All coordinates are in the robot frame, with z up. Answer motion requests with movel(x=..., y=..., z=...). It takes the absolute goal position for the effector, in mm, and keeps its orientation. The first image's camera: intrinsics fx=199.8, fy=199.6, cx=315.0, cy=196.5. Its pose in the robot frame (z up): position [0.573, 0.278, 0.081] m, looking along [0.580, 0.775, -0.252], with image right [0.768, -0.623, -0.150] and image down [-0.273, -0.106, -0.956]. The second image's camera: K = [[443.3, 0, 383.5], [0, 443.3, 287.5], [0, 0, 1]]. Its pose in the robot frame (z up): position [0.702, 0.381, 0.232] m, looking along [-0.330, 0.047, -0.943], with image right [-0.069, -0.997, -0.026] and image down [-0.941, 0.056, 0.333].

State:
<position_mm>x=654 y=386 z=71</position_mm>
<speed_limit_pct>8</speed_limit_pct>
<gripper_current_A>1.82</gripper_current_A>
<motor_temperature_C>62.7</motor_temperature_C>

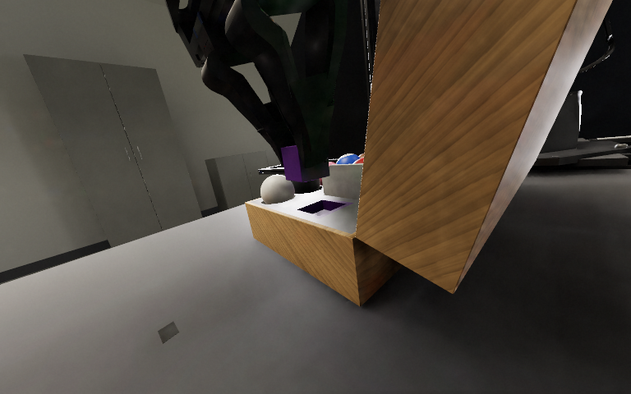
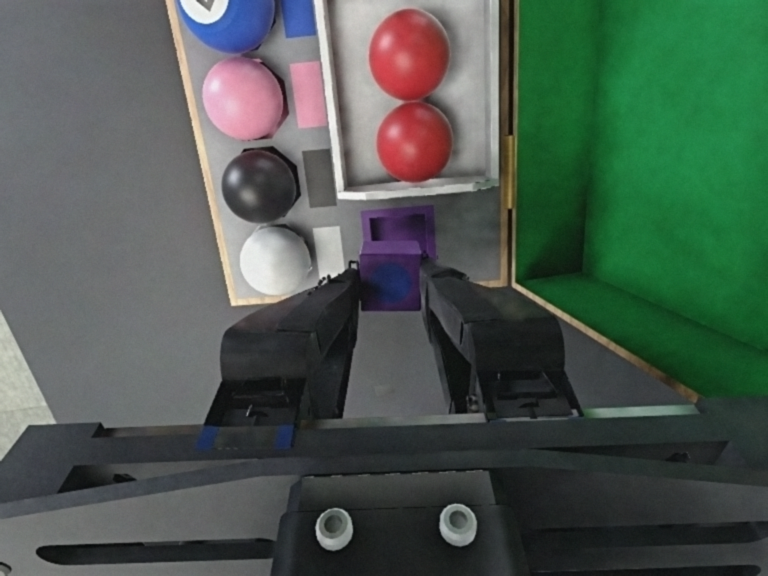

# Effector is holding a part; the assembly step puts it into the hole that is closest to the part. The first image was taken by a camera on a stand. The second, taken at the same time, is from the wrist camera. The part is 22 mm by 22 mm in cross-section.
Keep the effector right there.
movel(x=654, y=386, z=71)
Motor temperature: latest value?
62.7 C
